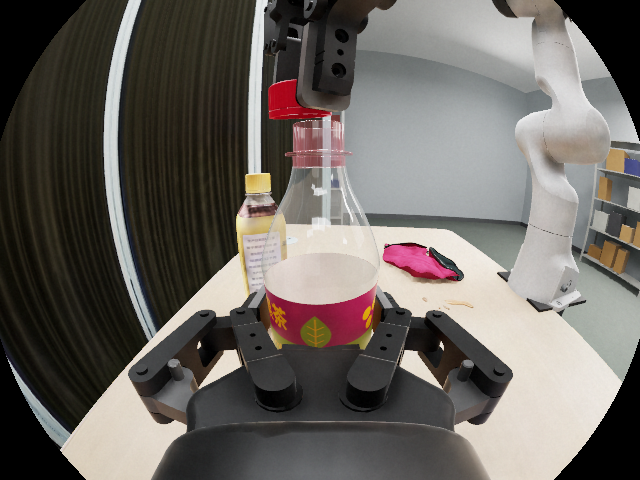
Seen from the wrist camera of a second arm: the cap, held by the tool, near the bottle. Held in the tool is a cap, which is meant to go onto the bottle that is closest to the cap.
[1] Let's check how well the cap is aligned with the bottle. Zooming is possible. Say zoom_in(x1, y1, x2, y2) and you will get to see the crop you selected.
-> zoom_in(220, 40, 380, 200)
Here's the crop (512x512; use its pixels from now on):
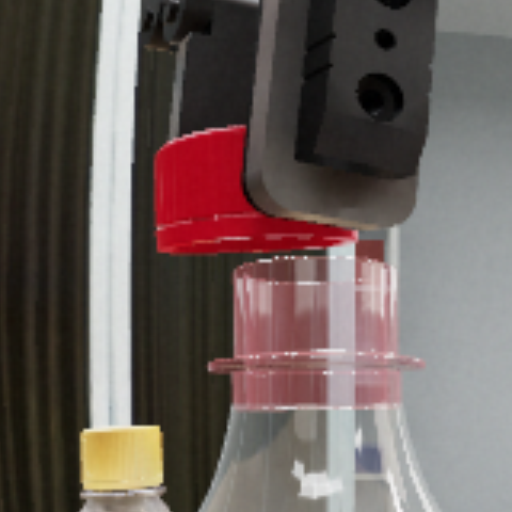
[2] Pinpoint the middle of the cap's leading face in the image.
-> [257, 245]
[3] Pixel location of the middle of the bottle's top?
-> [315, 269]
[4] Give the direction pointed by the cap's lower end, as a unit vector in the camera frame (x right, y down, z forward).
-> [0.02, 0.90, 0.44]
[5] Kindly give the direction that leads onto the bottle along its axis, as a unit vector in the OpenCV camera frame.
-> [0.00, 0.95, 0.32]
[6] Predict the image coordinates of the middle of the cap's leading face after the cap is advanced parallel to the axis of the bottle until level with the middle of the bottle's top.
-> [257, 265]
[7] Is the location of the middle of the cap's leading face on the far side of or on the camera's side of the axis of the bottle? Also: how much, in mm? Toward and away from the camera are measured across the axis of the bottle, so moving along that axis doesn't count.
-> Can't tell exactly from this view: probably between 13 mm to the camera's side and 1 mm to the camera's side. I'd look again from closer, or from another side.
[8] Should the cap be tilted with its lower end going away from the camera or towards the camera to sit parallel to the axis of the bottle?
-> Towards
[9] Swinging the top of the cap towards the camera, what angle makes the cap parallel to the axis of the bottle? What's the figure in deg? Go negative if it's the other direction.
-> -8
